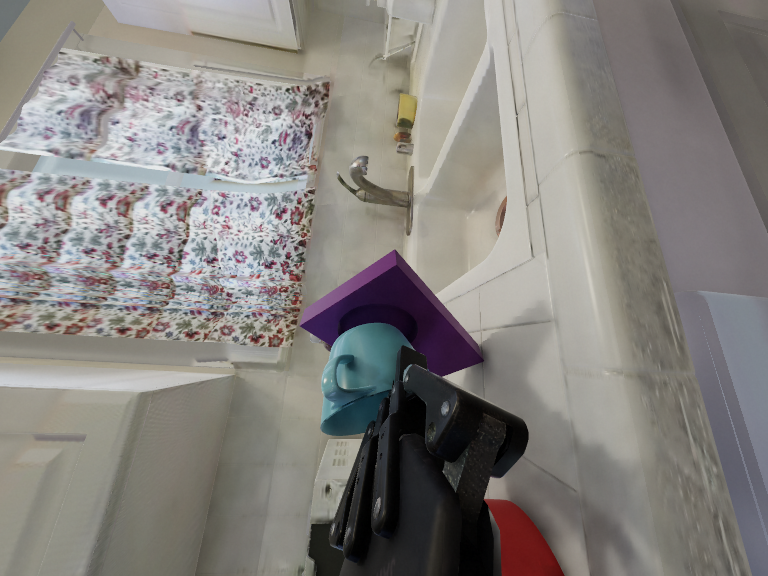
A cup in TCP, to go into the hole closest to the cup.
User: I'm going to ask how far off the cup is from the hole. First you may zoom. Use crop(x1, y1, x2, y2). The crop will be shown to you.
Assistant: crop(270, 280, 430, 440)
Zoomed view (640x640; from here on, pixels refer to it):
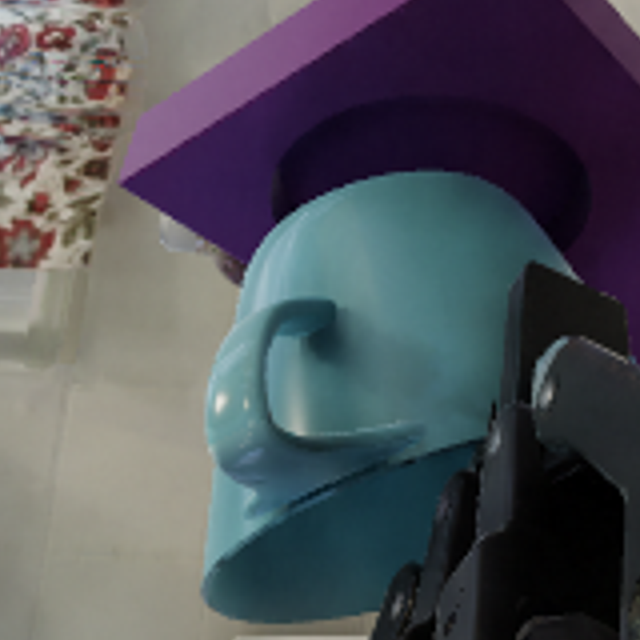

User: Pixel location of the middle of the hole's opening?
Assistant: [431, 207]

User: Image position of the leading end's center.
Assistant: [387, 246]

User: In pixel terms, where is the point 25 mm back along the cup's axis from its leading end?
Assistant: [410, 343]

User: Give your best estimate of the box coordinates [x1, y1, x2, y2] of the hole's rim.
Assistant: [270, 95, 591, 297]

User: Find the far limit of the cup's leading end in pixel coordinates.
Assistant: [384, 309]

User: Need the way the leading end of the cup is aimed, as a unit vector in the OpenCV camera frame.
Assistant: [-0.26, -0.72, 0.65]

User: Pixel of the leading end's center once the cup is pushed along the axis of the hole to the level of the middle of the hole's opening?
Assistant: [388, 208]

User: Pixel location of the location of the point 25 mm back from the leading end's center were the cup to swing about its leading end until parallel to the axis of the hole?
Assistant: [383, 339]

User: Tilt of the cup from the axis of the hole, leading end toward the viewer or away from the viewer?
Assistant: toward

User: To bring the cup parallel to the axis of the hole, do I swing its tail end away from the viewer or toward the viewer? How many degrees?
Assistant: toward, 6°
